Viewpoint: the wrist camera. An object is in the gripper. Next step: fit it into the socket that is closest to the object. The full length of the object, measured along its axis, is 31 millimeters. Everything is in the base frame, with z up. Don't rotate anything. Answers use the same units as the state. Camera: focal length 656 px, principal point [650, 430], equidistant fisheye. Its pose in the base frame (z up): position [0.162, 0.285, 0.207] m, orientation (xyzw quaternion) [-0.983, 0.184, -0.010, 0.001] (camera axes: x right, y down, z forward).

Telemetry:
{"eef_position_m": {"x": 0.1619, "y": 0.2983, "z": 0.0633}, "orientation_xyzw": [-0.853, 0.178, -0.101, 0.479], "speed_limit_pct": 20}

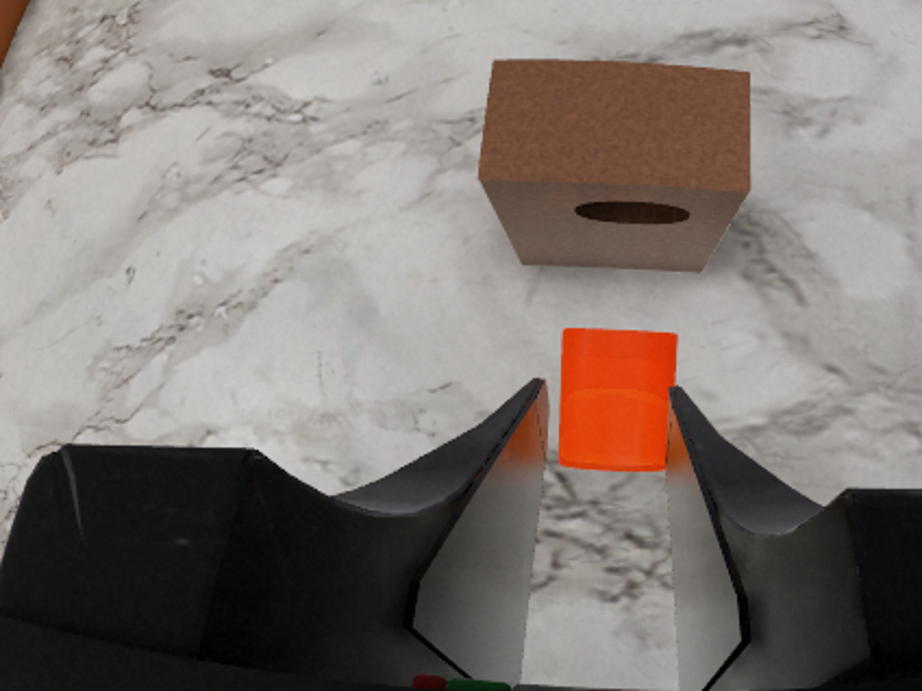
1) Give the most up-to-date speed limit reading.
20%

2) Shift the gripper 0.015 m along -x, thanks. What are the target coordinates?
{"x": 0.1469, "y": 0.2983, "z": 0.0633}
